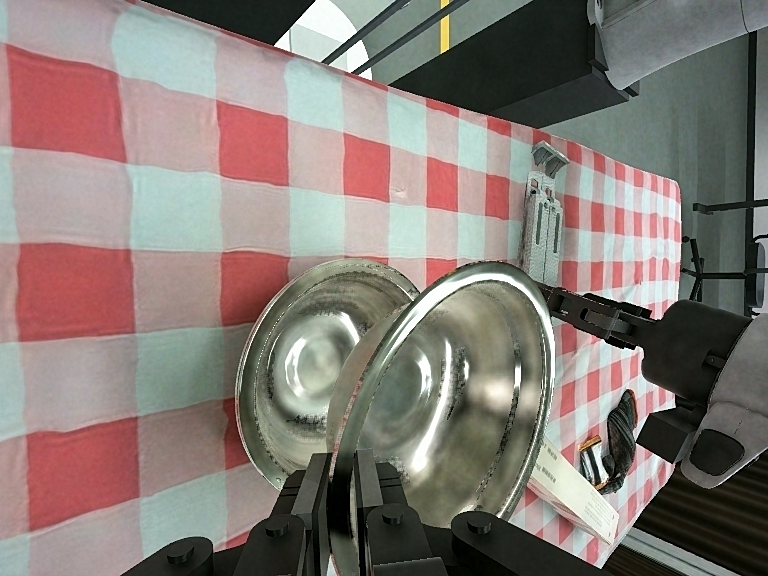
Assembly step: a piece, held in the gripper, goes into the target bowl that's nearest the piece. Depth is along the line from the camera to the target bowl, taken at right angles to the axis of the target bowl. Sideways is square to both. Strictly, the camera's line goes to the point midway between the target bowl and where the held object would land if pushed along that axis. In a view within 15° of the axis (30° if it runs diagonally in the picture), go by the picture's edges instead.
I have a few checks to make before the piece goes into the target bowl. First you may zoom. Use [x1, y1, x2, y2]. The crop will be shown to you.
[100, 70, 570, 540]
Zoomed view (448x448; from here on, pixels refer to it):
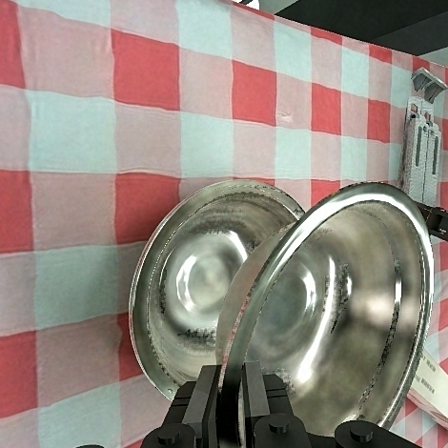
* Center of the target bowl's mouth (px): [246, 294]
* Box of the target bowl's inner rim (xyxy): [146, 193, 316, 401]
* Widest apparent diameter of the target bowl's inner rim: 214 px
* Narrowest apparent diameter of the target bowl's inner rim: 163 px
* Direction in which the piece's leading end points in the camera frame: [-0.66, -0.15, 0.73]
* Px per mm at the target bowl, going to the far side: 1.3
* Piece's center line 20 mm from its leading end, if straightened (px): [312, 318]
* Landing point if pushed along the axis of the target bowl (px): [237, 292]

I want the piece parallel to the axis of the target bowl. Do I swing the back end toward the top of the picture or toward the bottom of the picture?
Up

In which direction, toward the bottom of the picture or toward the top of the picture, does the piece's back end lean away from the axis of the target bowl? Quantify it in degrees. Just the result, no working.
6° down

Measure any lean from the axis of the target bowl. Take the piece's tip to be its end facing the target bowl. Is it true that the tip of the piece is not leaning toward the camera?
No

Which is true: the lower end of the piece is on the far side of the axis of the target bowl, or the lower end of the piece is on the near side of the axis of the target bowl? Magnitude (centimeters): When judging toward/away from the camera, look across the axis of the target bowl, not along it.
0.66 cm to the near side
